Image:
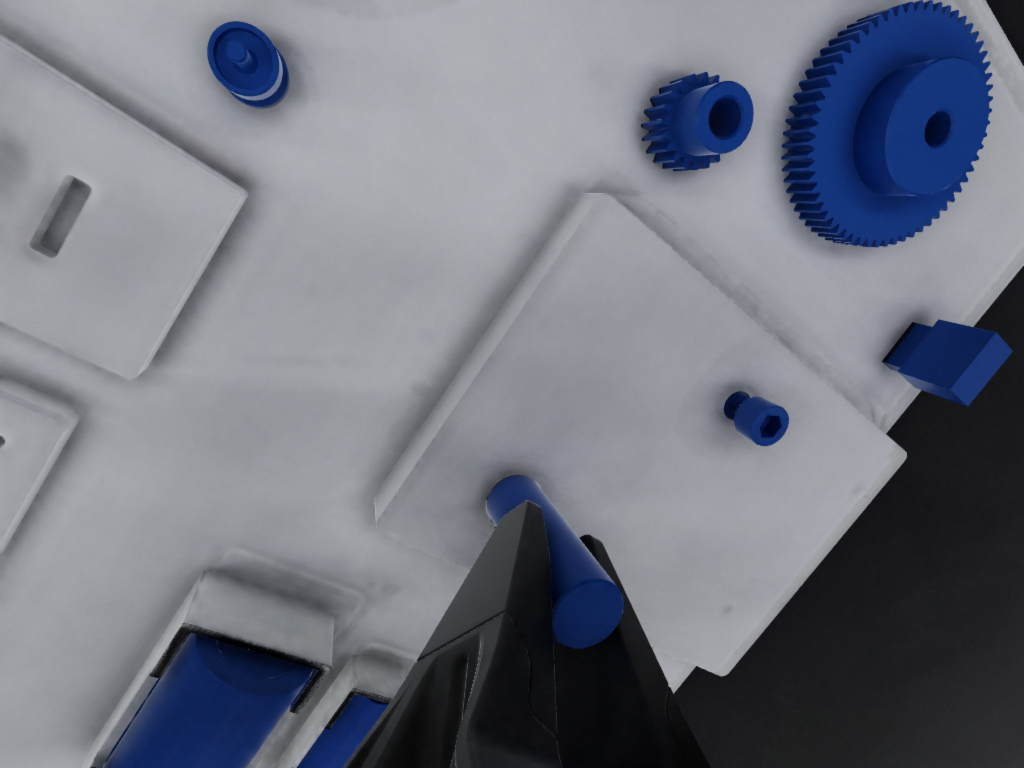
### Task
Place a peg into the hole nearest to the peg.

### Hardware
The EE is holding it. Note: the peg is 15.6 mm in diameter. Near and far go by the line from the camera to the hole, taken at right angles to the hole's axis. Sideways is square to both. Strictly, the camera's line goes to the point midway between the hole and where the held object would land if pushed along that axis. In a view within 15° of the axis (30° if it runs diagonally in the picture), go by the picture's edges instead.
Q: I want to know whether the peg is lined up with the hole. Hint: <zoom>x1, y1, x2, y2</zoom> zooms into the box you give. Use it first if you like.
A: <zoom>410, 390, 690, 670</zoom>
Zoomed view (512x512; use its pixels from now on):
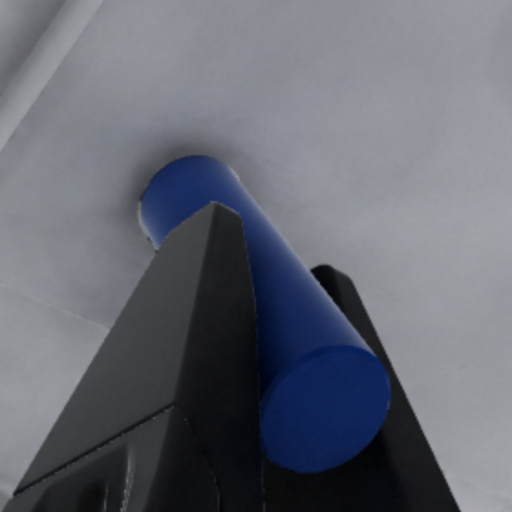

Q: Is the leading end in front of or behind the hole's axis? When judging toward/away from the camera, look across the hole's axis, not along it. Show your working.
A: Leading end at (189, 201), hole at (191, 206)
Gap along the axis ≈ 3.3 mm
Pushed straight in, it lands at (184, 190)
Its miss has a component of 17.4 px toward the viewer
Scale that way ≈ 5.42 px/mm
Offset = 17.4 / 5.42 = 3.2 mm
Answer: in front

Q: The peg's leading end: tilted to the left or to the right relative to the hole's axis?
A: left

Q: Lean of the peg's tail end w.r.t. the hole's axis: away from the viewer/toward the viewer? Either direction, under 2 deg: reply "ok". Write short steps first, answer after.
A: If it were straight, the peg would be seen about 35° from end-on
It's seen about 32° from end-on
Its tail end leans 35 - 32 = 3° toward the viewer, so its leading end points away from the viewer
Answer: toward

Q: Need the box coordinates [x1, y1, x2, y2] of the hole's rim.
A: [139, 158, 243, 252]

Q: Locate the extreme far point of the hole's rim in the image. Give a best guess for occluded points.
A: (212, 246)

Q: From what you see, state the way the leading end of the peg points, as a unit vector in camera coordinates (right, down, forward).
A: [-0.29, -0.26, 0.92]

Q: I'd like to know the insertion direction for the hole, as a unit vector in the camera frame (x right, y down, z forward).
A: [-0.26, -0.33, 0.91]

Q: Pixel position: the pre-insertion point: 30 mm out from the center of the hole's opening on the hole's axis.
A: (254, 329)

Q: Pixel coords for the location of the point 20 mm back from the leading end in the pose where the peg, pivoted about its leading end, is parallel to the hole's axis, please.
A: (229, 280)
